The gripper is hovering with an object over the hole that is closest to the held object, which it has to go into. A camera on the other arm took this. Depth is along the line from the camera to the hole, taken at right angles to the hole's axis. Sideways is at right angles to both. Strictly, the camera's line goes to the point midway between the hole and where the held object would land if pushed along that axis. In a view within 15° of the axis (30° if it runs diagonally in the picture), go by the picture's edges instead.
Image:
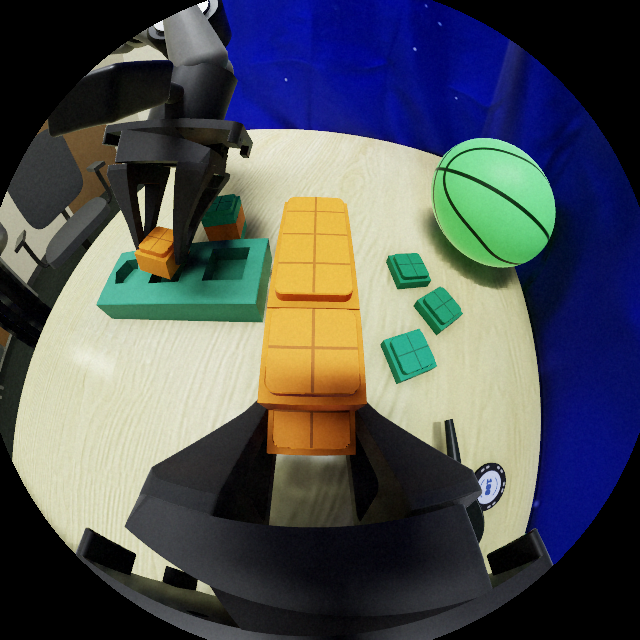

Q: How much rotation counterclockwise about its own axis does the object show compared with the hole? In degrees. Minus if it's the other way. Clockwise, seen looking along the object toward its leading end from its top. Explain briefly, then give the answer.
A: Across its leading end, its midline runs from [150, 256] to [180, 265]
Matched to the hole, that would run from [149, 258] to [181, 262]
So it's rolled about 10° clockwise
Answer: -10
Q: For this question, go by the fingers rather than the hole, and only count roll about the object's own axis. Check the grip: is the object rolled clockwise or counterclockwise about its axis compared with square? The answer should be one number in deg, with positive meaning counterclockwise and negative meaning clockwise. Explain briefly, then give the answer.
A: Across its leading end, its midline runs from [150, 256] to [180, 265]
Square in the fingers, that would run from [149, 258] to [181, 262]
So it's rolled about 10° clockwise
Answer: -10
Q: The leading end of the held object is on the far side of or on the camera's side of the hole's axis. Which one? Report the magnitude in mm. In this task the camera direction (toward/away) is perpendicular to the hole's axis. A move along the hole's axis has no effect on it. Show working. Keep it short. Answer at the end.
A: Leading end at [165, 260], hole at [169, 266]
Gap along the axis ≈ 7.5 mm
Pushed straight in, it lands at [168, 266]
Its miss has a component of 0.3 px away from the camera
Scale that way ≈ 0.69 px/mm
Offset = 0.3 / 0.69 = 0.4 mm
Answer: 0.4 mm to the far side
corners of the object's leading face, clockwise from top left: [160, 244], [189, 252], [170, 279], [140, 270]
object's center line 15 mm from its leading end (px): [161, 247]
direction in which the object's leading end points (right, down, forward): [-0.30, 0.50, 0.81]
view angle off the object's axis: 47 deg
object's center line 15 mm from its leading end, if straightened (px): [157, 248]
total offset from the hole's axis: 0.4 mm
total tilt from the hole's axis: 16 deg
